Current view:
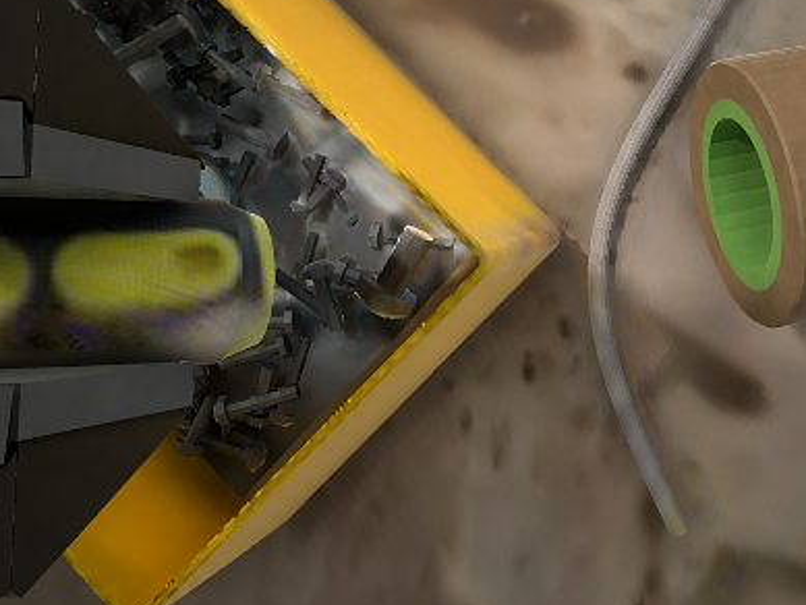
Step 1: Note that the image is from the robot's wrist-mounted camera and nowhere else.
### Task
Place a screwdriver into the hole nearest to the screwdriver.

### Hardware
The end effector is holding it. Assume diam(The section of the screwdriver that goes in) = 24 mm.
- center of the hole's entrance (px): (738, 195)
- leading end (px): (264, 279)
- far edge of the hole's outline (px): (712, 200)
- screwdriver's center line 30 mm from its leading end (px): (37, 282)
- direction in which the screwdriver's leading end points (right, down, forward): [0.81, 0.05, 0.58]

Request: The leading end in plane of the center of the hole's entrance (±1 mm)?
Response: no
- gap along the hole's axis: 75.5 mm
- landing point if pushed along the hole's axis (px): (729, 183)
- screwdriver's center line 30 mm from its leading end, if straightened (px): (43, 325)

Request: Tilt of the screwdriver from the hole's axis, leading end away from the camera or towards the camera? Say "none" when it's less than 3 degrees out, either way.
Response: away

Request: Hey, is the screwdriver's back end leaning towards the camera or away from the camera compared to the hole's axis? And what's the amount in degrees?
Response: towards, 20 degrees

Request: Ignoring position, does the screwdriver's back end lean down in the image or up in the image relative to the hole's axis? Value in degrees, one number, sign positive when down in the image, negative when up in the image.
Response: -11

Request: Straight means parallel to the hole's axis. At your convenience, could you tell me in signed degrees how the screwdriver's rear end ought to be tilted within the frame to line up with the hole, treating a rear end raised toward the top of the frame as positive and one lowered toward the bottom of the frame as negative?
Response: -11°

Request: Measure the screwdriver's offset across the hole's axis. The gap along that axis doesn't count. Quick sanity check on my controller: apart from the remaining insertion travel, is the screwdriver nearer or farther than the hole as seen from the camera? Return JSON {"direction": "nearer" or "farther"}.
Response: {"direction": "farther"}

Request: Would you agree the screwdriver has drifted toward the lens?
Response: No
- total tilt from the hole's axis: 23 degrees
